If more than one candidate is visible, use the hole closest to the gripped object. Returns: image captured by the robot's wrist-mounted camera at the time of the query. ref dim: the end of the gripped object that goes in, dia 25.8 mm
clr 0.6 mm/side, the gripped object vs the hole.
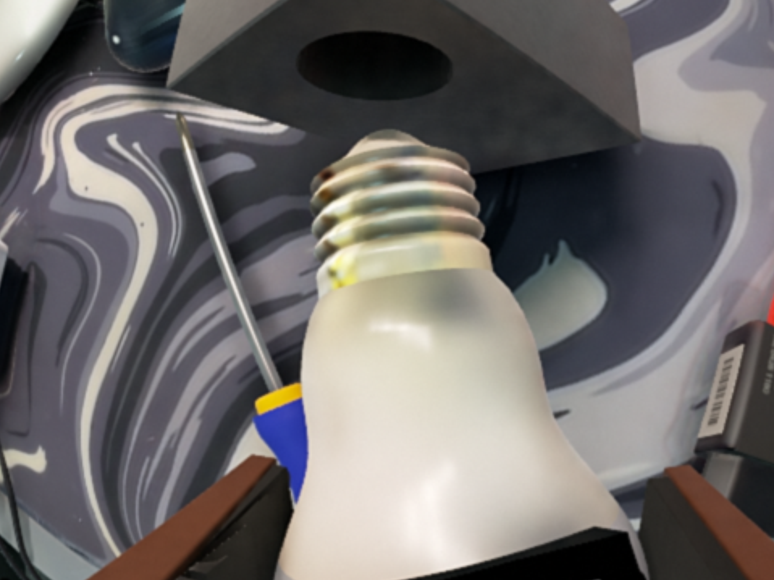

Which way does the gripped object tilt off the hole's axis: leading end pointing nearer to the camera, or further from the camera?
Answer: Further
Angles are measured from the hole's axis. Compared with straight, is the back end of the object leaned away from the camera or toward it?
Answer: Toward the camera
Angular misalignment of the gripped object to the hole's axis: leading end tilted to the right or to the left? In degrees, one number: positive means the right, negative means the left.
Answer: -10
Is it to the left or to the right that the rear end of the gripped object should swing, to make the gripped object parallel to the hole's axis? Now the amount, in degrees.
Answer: 10° left
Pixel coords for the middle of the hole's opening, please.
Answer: [374, 70]
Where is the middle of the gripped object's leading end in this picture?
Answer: [384, 140]
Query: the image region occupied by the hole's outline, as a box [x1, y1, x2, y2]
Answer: [295, 30, 454, 100]
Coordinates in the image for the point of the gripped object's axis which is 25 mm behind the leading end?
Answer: [407, 291]
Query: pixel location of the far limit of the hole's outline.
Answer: [373, 100]
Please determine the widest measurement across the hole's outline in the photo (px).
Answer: 159
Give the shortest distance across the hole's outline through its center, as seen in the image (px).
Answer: 69
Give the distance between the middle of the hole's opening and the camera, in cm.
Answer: 9.0 cm
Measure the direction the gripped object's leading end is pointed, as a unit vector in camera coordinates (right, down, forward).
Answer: [-0.16, -0.91, 0.37]
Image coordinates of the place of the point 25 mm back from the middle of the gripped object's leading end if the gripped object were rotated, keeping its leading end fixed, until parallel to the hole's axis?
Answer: [378, 296]
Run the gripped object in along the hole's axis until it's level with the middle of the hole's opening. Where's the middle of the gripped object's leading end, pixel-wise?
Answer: [388, 70]
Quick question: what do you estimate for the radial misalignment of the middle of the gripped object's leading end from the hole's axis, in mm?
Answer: 2
